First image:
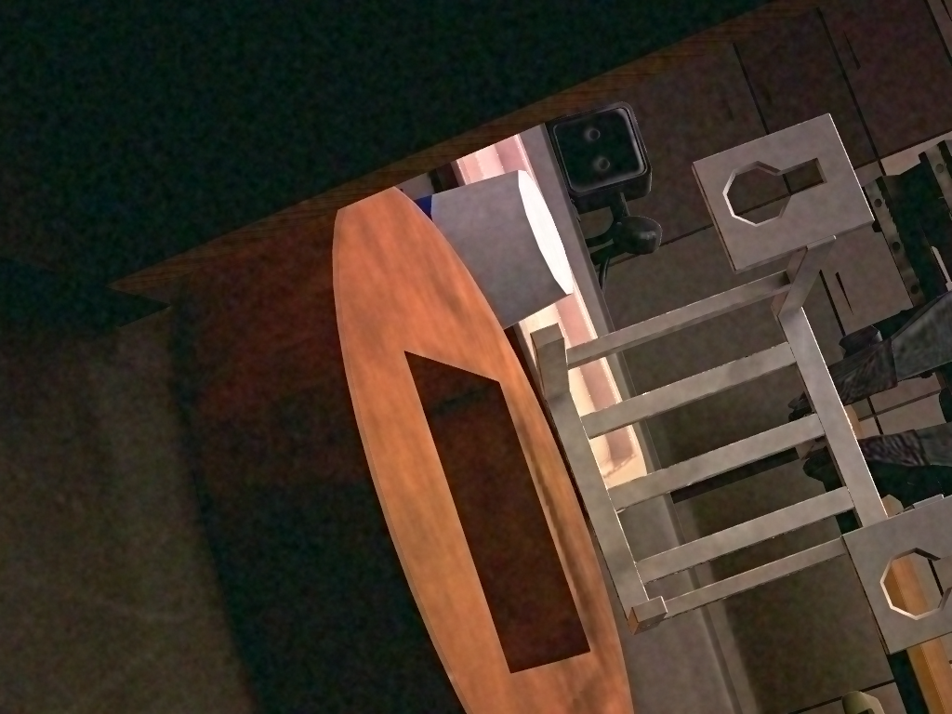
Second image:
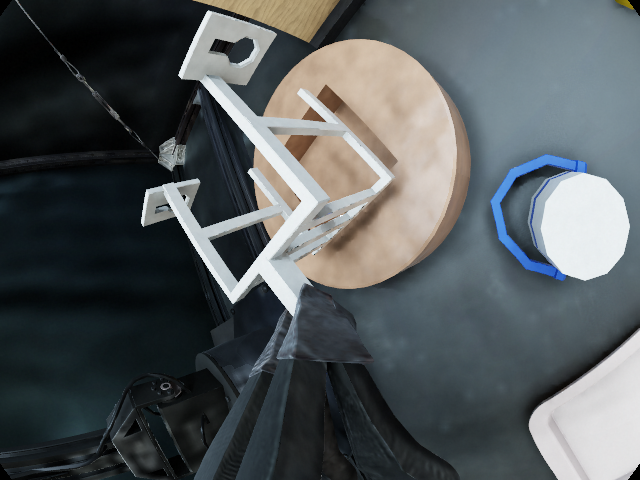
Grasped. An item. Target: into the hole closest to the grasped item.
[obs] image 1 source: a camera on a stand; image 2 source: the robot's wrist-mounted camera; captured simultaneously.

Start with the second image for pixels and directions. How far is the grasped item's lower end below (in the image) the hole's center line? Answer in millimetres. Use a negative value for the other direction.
+8.6

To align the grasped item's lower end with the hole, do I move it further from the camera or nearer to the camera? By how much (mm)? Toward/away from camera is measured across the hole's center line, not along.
further, 8.2 mm

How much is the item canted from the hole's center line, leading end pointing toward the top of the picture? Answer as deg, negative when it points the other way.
+7.4

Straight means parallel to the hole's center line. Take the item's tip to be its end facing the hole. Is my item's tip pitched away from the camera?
Yes.

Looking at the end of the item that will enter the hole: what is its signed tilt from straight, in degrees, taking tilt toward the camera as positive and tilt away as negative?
-11.1°
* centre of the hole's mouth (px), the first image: [504, 512]
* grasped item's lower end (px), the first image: [584, 494]
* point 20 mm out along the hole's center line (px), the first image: [582, 483]
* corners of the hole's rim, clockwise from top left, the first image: [403, 350], [499, 381], [591, 652], [510, 674]
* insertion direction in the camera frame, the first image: [-0.91, 0.35, 0.23]
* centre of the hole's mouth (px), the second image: [324, 159]
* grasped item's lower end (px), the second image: [313, 172]
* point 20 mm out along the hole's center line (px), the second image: [301, 156]
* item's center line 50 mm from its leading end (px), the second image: [250, 184]
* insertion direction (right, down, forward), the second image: [0.68, -0.13, 0.72]
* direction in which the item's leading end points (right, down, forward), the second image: [0.54, -0.30, 0.79]
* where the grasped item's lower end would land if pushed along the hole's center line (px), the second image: [332, 174]
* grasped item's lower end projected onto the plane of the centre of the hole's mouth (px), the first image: [519, 518]

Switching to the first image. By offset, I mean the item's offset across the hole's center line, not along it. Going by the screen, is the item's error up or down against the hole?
The error is down on the screen.

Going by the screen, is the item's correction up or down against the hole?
The correction is up on the screen.
